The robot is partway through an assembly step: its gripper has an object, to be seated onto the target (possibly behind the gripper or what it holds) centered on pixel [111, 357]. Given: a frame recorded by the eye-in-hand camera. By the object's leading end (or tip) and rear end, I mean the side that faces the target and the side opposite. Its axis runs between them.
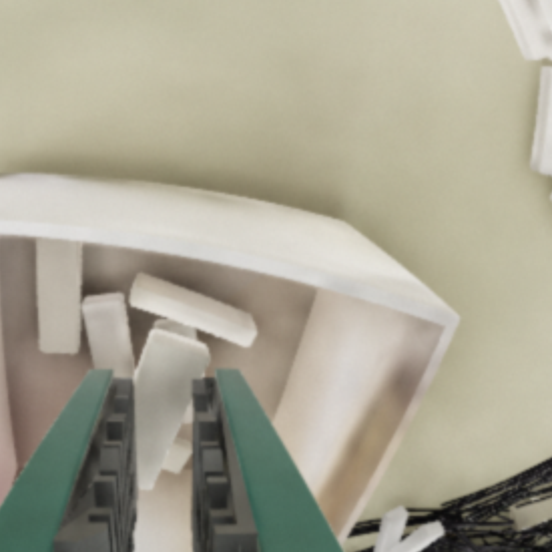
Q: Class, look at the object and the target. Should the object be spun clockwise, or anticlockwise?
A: anticlockwise
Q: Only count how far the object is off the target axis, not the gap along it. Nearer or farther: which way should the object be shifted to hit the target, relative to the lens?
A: Farther
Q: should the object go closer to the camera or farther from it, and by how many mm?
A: farther from the camera, 11.2 mm
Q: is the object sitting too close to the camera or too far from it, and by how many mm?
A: too close to the camera, 11.2 mm
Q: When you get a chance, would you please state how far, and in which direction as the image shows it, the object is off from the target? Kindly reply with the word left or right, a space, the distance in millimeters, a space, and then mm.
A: right 10.1 mm
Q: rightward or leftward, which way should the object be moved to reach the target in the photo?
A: leftward
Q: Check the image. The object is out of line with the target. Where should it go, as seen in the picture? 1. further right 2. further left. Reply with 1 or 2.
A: 2
